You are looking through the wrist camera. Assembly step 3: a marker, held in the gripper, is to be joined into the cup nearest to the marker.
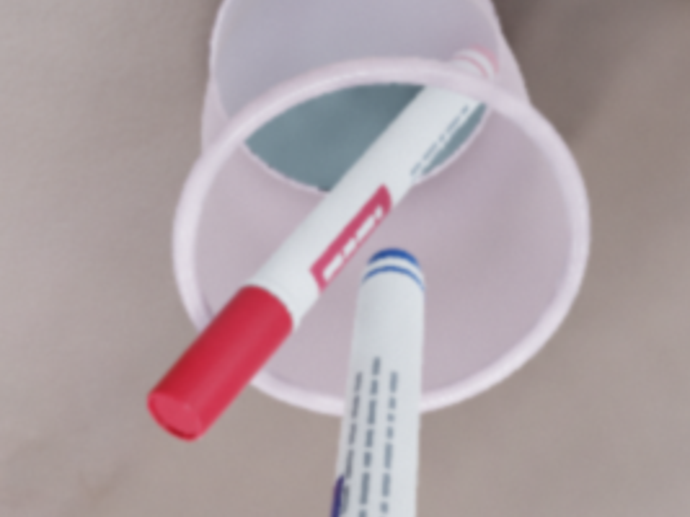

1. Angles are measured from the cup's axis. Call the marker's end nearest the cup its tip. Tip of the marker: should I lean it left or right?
Left.
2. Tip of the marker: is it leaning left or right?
Right.
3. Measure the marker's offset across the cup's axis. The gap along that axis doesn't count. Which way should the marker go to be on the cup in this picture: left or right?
left
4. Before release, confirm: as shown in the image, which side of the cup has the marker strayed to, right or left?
Right
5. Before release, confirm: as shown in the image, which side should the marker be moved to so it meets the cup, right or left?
Left
